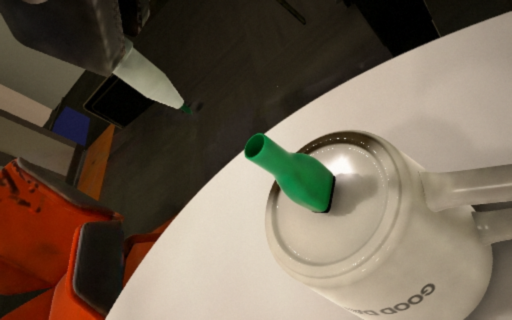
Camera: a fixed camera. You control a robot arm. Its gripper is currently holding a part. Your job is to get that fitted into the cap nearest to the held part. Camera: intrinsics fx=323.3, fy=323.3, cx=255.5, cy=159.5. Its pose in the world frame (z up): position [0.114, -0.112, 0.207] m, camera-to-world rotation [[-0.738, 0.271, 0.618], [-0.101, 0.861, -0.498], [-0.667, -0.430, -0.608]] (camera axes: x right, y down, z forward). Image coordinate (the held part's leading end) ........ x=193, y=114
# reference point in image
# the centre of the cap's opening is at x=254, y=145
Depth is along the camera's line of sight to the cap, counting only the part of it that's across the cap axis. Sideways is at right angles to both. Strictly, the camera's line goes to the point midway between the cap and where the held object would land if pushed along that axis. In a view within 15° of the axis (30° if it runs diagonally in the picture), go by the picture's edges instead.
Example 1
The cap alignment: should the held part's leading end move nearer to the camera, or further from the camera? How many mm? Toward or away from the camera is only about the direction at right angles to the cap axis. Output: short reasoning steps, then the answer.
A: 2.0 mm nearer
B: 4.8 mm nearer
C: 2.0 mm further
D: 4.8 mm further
Leading end at x=193, y=114, cap at x=254, y=145
Gap along the axis ≈ 27.0 mm
Pushed straight in, it lands at x=253, y=153
Its miss has a component of 3.3 px nearer to the camera
Scale that way ≈ 1.65 px/mm
Offset = 3.3 / 1.65 = 2.0 mm
So: C
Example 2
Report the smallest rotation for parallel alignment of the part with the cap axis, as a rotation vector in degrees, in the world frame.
[-4, 1, 0]
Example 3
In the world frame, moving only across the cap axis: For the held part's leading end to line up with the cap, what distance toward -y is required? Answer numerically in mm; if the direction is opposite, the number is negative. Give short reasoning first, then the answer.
Move toward the bottom of the picture ≈ -2.7 mm, along [0.65, 0.76, 0.00]
Move further from the camera ≈ 2.0 mm, along [0.76, -0.65, 0.00]
y: -2.7 × 0.76 + 2.0 × -0.65 = -3.4 mm
So: 3.4
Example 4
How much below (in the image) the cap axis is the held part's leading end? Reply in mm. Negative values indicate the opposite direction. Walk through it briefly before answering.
Leading end at x=193, y=114, cap at x=254, y=145
Gap along the axis ≈ 27.0 mm
Pushed straight in, it lands at x=253, y=153
Its miss has a component of 7.5 px toward the bottom of the picture
Scale that way ≈ 2.8 px/mm
Offset = 7.5 / 2.8 = 2.7 mm
So: 2.7
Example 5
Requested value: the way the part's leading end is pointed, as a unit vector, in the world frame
[0.02, 0.08, -1.00]
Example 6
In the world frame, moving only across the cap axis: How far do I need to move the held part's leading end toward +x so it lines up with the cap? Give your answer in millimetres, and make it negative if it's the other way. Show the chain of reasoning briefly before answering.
Move toward the bottom of the picture ≈ -2.7 mm, along [0.65, 0.76, 0.00]
Move further from the camera ≈ 2.0 mm, along [0.76, -0.65, 0.00]
x: -2.7 × 0.65 + 2.0 × 0.76 = -0.2 mm
So: -0.2
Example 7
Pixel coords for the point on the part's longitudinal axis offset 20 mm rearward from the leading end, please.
x=137, y=71
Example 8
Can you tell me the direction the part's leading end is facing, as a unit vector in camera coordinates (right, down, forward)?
[0.64, 0.50, 0.58]
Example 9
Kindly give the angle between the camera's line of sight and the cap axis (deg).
54°
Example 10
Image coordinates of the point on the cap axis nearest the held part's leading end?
x=195, y=105
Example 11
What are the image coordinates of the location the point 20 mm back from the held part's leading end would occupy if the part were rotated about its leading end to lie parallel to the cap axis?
x=134, y=76
